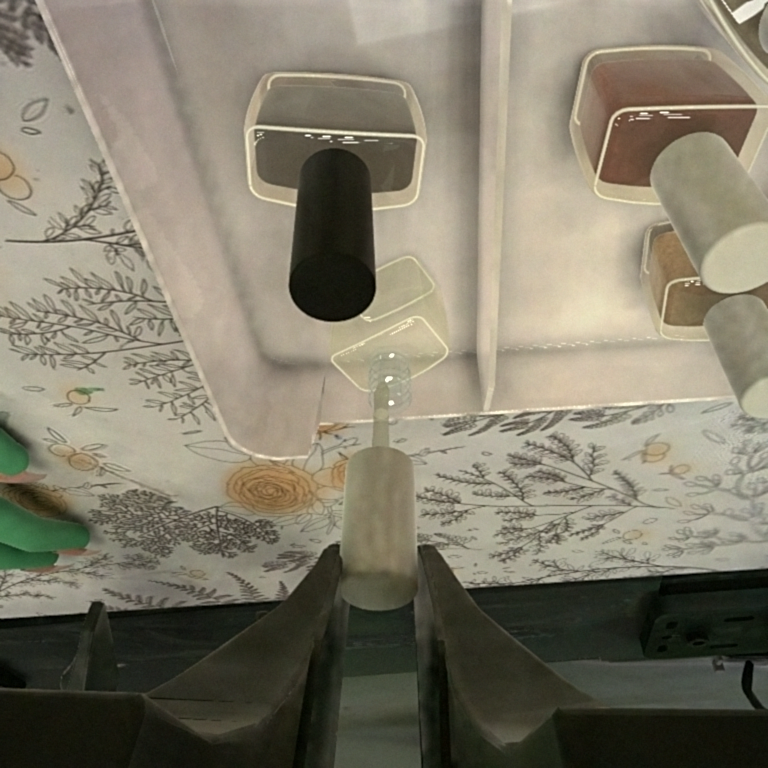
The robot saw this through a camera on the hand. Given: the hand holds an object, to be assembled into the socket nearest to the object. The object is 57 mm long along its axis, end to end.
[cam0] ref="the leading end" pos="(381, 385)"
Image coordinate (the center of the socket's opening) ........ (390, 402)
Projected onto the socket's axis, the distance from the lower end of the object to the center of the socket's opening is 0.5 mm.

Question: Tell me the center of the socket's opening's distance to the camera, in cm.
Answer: 17.5 cm

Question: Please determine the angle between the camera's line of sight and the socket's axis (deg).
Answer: 49

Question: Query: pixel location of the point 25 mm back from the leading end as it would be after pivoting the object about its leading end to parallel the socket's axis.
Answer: (382, 466)

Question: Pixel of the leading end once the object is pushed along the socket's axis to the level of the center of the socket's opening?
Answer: (381, 383)

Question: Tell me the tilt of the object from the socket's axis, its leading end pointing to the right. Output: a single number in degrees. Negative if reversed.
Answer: 1

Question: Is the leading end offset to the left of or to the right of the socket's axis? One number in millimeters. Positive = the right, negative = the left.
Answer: -2

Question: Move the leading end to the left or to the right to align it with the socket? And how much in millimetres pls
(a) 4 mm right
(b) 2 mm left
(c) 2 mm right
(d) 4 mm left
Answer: c

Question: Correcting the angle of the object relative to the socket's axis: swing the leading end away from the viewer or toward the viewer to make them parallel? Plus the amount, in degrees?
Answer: 4° toward

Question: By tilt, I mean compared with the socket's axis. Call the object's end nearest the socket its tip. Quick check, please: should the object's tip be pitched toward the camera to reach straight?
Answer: Yes

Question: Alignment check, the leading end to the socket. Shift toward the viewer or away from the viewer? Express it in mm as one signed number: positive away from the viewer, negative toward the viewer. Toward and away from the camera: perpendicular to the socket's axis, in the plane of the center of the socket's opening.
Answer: 7

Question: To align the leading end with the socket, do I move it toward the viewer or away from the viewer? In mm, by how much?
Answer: 7 mm away
